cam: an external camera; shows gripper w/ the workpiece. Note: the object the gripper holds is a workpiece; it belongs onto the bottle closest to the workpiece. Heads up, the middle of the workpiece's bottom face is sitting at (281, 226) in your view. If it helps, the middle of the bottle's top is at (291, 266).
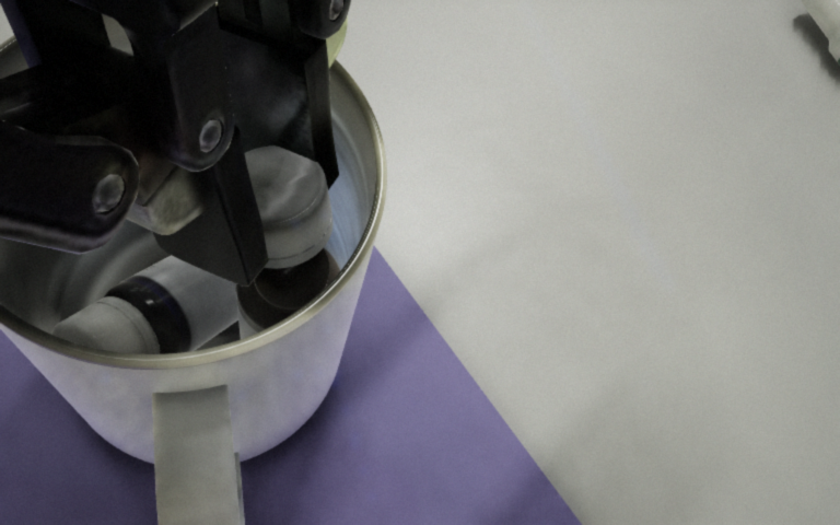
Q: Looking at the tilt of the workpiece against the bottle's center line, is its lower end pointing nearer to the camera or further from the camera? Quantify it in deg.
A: Nearer, 9°
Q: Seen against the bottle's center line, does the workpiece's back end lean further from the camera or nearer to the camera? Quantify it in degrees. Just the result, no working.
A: Further, 9°
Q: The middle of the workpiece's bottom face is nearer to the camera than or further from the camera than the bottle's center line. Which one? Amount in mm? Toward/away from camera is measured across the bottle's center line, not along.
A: Further, 5.1 mm
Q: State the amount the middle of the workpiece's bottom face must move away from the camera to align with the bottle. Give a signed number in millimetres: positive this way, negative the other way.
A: -5.1
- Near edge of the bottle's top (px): (290, 301)
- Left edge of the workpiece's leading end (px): (228, 228)
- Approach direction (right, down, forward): [-0.19, 0.43, 0.88]
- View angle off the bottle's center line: 25°
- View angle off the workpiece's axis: 38°
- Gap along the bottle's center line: 8.3 mm
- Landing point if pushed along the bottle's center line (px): (280, 244)
